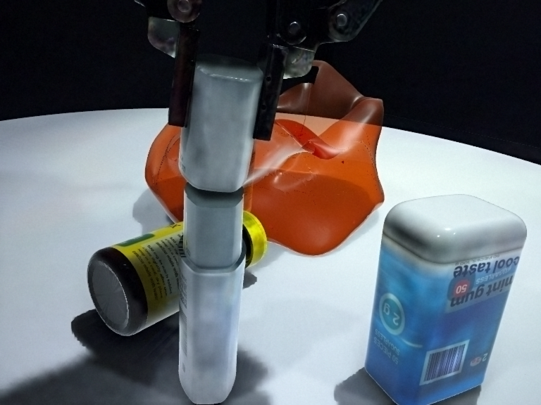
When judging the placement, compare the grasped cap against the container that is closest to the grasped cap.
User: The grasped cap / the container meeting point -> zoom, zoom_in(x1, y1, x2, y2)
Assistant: zoom_in(90, 0, 340, 250)
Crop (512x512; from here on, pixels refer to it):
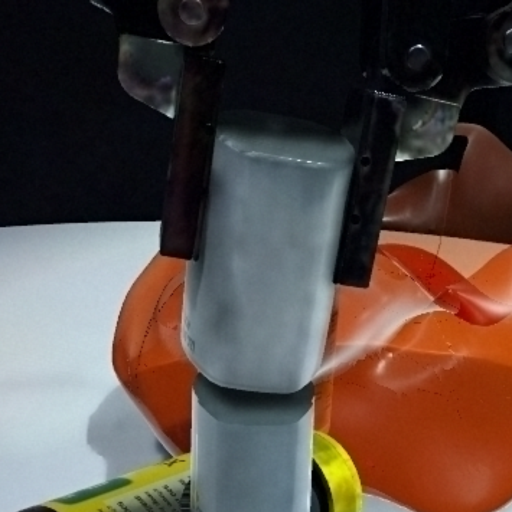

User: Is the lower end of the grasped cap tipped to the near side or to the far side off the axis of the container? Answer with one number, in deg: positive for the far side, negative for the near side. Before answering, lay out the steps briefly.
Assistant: If it were straight, the grasped cap would be seen about 71° from end-on
It's seen about 67° from end-on
Its rear end leans 71 - 67 = 4° to the near side, so its lower end points to the far side
=> 4

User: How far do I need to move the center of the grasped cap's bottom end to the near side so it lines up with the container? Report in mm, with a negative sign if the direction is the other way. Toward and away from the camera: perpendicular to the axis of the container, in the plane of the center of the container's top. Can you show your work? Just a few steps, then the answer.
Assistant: Lower end at (252,344), container at (254,385)
Gap along the axis ≈ 5.4 mm
Pushed straight on, it lands at (251,367)
Its miss has a component of 17.9 px to the far side
Scale that way ≈ 1.66 px/mm
Offset = 17.9 / 1.66 = 10.8 mm
=> 10.8

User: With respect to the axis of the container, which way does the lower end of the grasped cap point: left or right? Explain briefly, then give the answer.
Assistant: Lower end at (252,344)
30 mm back along its center line: (270,210)
If it were straight, that would be at (257,206)
The difference has a component of 13.4 px right
At about 4.93 px/mm, that's 13.4 / 4.93 = 2.7 mm
Its rear end leans asin(2.7 / 30) = 5° that way, so its lower end points left
=> left

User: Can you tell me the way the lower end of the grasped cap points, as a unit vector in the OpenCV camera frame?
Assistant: [-0.18, 0.88, 0.44]

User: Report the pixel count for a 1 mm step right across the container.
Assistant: 4.8

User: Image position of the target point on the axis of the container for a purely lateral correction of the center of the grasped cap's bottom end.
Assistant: (255,361)
